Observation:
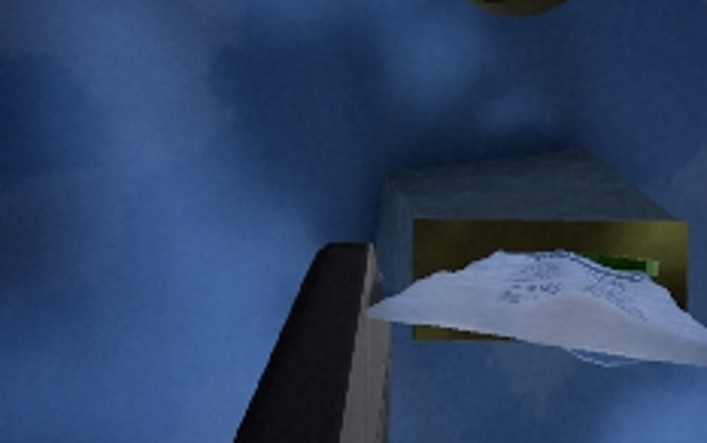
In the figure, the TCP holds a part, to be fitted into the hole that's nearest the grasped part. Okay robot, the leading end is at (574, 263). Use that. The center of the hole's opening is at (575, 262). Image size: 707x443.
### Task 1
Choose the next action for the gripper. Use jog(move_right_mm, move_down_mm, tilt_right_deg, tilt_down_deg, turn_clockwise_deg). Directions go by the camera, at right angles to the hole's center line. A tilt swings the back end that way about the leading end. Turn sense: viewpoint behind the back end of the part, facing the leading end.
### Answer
jog(0.6, 0.4, 1, 0, 0)

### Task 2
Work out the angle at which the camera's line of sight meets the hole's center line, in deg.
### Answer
2

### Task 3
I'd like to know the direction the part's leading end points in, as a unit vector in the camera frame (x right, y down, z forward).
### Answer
[0.06, -0.04, 1.00]

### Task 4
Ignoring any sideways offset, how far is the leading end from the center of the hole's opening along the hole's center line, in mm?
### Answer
Can't tell exactly from nearly end-on: probably 13 to 44 mm. A side view would settle it.

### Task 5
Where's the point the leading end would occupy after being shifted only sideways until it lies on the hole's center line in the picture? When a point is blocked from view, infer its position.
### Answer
(577, 265)

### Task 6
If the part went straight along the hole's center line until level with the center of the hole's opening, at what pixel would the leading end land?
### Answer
(572, 260)

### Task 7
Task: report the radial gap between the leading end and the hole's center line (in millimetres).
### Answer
1

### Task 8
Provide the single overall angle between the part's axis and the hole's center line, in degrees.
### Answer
1
